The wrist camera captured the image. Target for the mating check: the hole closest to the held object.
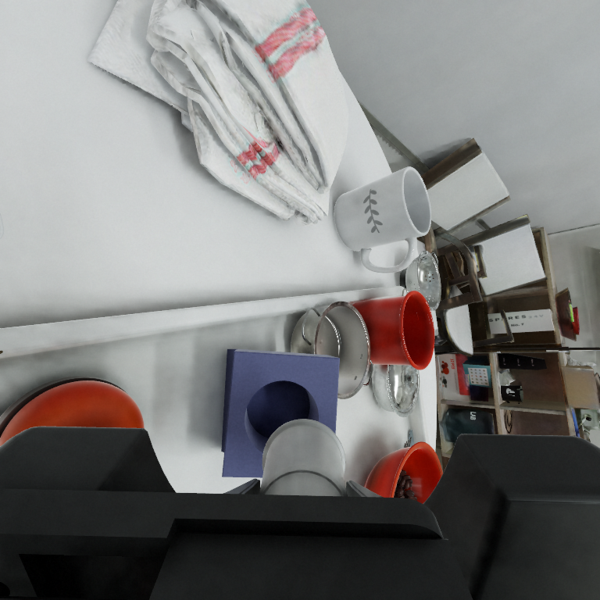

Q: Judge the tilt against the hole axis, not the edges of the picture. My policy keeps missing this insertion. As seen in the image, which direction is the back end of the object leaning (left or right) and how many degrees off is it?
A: Left, 9 degrees

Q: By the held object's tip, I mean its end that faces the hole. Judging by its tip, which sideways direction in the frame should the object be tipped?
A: Left

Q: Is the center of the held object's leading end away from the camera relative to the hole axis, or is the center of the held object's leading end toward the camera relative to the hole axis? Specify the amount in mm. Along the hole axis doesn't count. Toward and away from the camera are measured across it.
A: Away, 16.1 mm

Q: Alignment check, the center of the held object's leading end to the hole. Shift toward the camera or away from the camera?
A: Toward

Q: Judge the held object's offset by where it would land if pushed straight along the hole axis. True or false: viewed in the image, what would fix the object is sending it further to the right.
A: False

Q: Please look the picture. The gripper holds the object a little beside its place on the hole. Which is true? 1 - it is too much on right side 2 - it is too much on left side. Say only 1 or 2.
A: 1

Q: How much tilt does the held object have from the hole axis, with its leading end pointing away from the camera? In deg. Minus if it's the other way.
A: -1
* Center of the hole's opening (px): [282, 418]
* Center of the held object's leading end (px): [303, 460]
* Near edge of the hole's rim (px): [270, 382]
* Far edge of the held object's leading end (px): [317, 500]
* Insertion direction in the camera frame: [-0.13, 0.12, 0.98]
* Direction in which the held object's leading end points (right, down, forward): [0.02, 0.05, 1.00]
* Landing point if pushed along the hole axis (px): [296, 439]
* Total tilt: 9°
